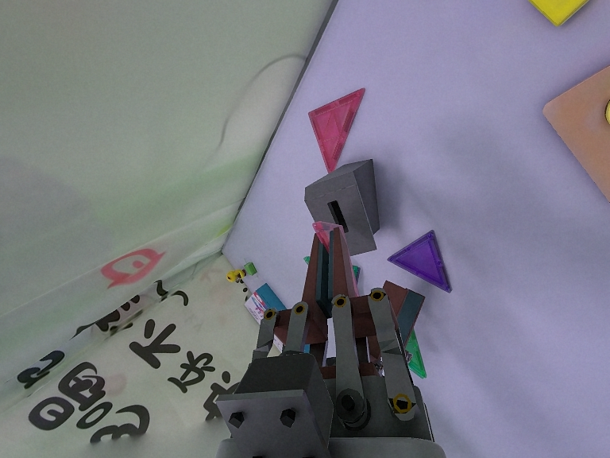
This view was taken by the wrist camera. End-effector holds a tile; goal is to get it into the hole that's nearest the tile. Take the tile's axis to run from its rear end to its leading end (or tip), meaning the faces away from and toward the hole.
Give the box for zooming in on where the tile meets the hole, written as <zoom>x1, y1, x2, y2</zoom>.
<zoom>280, 170, 380, 270</zoom>
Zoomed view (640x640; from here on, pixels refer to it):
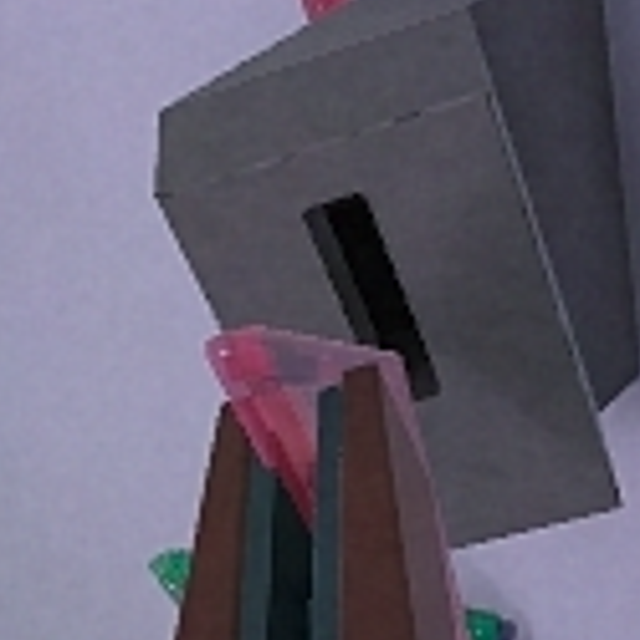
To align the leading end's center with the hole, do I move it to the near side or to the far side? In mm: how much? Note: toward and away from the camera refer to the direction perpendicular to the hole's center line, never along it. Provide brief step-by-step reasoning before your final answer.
Leading end at (380,360), hole at (375,306)
Gap along the axis ≈ 9.9 mm
Pushed straight in, it lands at (376,318)
Its miss has a component of 11.9 px to the far side
Scale that way ≈ 5.28 px/mm
Offset = 11.9 / 5.28 = 2.3 mm
So: 2.3 mm to the near side
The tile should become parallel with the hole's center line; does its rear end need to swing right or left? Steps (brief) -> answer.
Leading end at (380,360)
10 mm back along its center line: (381,407)
If it were straight, that would be at (386,406)
The difference has a component of 4.4 px left
At about 7.27 px/mm, that's 4.4 / 7.27 = 0.6 mm
Its rear end leans asin(0.6 / 10) = 3° that way, so its leading end points right
So: right
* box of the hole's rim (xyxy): [299, 190, 444, 410]
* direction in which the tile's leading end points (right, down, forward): [0.09, -0.66, 0.74]
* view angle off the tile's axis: 41°
